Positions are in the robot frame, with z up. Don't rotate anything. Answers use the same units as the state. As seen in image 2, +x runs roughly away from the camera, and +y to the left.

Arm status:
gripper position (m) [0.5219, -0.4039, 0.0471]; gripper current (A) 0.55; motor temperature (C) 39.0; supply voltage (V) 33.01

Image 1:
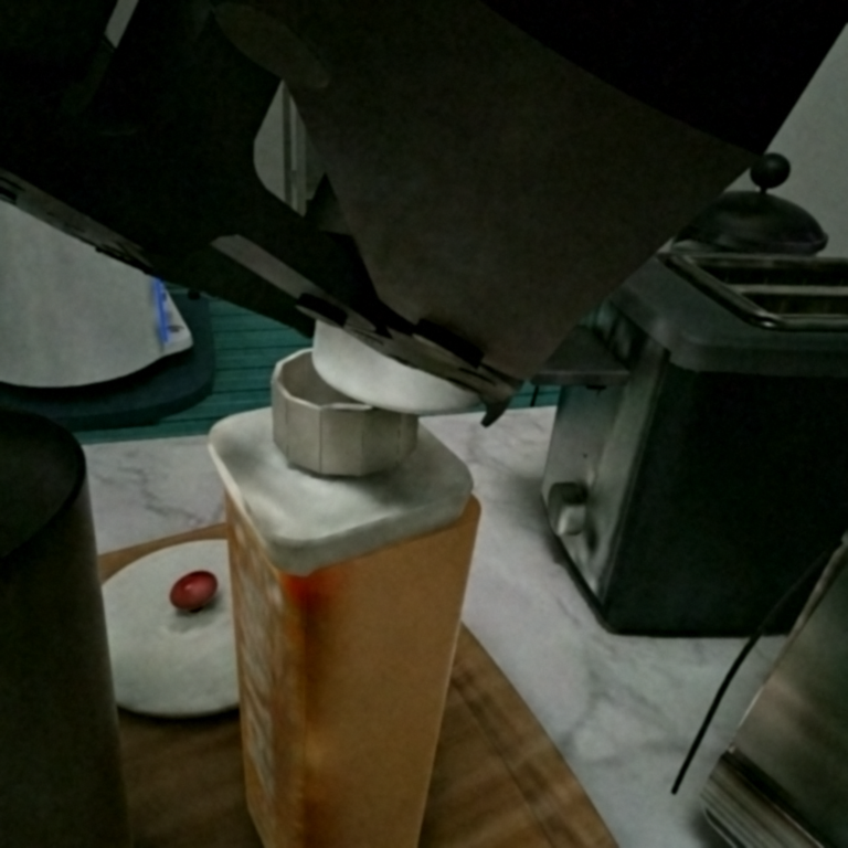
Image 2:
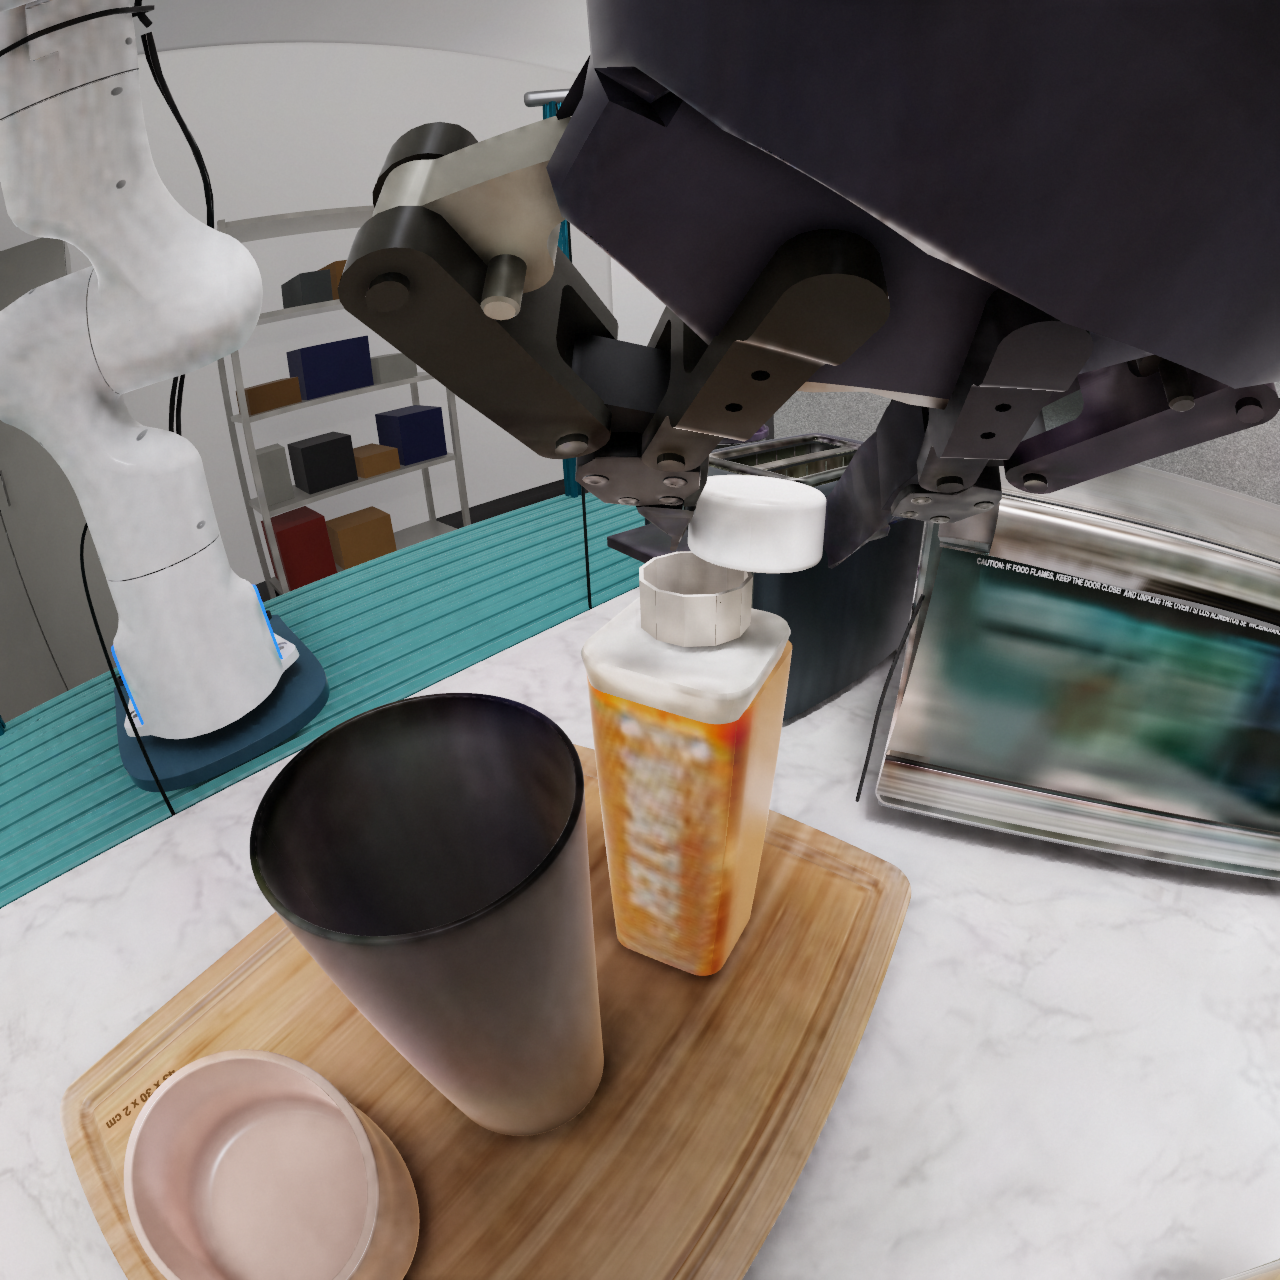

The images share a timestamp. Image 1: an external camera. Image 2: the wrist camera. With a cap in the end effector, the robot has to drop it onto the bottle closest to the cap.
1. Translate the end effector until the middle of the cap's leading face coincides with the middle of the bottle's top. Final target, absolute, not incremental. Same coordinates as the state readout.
[0.5259, -0.3856, 0.0389]
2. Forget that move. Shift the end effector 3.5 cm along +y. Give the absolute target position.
[0.5219, -0.3689, 0.0471]
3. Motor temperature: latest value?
39.0 C
